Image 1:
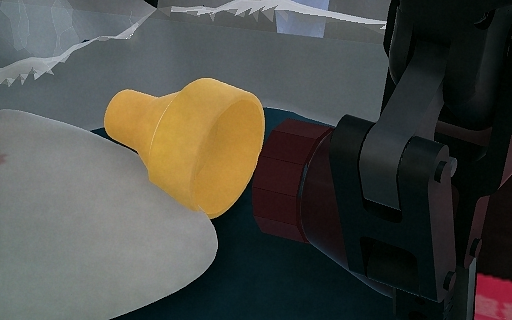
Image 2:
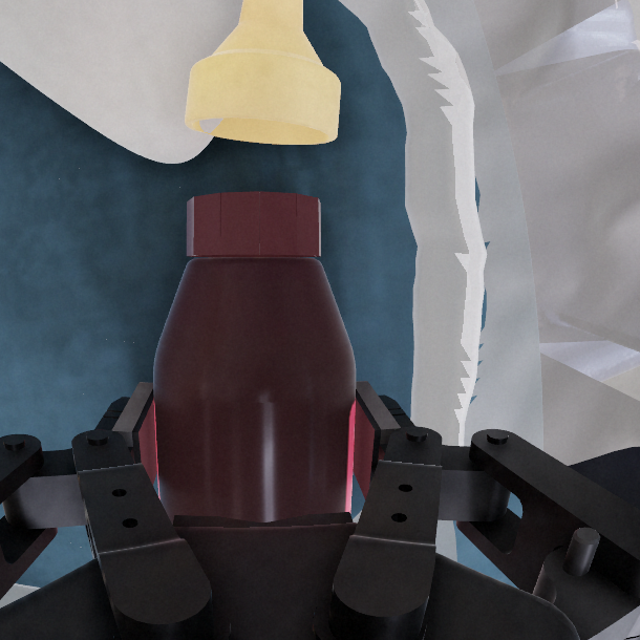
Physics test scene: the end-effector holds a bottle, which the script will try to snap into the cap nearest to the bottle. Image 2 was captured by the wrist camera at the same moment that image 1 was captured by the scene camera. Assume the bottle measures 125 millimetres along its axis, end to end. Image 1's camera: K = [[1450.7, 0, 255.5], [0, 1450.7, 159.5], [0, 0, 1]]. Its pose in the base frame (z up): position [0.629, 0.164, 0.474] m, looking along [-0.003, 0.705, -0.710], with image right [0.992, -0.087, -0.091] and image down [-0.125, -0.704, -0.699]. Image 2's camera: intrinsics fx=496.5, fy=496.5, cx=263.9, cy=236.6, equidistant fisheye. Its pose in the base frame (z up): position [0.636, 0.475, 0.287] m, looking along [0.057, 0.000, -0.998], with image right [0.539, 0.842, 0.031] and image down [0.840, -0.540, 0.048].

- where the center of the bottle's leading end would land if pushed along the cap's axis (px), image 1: [229, 155]
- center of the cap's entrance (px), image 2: [260, 132]
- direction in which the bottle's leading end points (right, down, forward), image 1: [-0.87, -0.20, 0.46]
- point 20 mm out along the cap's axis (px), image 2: [253, 203]
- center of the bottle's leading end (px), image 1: [281, 176]
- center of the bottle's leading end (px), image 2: [254, 201]
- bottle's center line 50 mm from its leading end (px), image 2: [254, 381]
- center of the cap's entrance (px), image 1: [229, 157]
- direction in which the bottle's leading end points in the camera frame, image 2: [0.00, -1.00, 0.07]
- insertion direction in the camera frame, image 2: [0.09, -0.99, -0.04]
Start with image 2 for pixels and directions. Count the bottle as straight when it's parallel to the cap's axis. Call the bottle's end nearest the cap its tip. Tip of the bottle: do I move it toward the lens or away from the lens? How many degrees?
Toward the lens, 6°
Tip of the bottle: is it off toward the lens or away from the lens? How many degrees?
Away from the lens, 6°
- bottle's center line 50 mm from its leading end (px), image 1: [428, 210]
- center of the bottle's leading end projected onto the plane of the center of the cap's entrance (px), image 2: [260, 132]
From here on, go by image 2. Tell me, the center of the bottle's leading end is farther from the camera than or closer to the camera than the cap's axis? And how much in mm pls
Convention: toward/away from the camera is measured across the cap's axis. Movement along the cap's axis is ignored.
closer, 0.6 mm
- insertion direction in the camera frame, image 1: [-0.84, -0.33, 0.44]
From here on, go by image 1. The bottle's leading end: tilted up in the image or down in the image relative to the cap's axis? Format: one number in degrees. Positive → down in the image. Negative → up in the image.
8
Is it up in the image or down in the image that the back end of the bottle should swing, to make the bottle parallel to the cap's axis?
down
